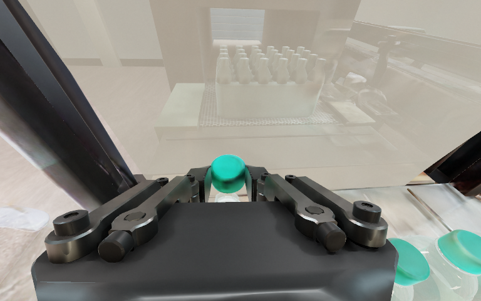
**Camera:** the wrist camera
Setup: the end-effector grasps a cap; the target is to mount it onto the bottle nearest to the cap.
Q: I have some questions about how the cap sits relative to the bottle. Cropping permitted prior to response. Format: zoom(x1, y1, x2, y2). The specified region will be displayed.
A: zoom(170, 140, 270, 240)
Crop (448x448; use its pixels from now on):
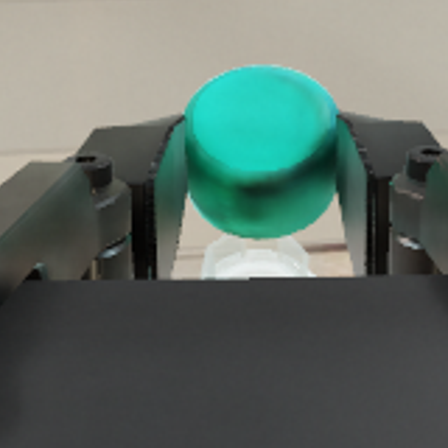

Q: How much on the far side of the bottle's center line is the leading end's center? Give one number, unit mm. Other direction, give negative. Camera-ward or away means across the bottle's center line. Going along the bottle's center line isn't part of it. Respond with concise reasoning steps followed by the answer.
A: Leading end at x=262, y=175, bottle at x=255, y=269
Gap along the axis ≈ 29.4 mm
Pushed straight on, it lands at x=264, y=258
Its miss has a component of 10.5 px to the far side
Scale that way ≈ 3.85 px/mm
Offset = 10.5 / 3.85 = 2.7 mm
So: 2.7

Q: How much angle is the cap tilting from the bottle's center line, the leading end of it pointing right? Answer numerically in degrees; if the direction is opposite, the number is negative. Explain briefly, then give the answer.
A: Leading end at x=262, y=175
10 mm back along its center line: x=262, y=143
If it were straight, that would be at x=261, y=141
The difference has a component of 0.4 px right
At about 5.18 px/mm, that's 0.4 / 5.18 = 0.1 mm
Its tail end leans asin(0.1 / 10) = 1° that way, so its leading end points left
So: -1
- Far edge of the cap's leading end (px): x=260, y=118
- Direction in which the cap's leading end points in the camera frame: [-0.04, 0.73, 0.68]
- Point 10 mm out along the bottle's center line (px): x=254, y=243
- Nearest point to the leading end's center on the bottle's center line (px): x=252, y=186
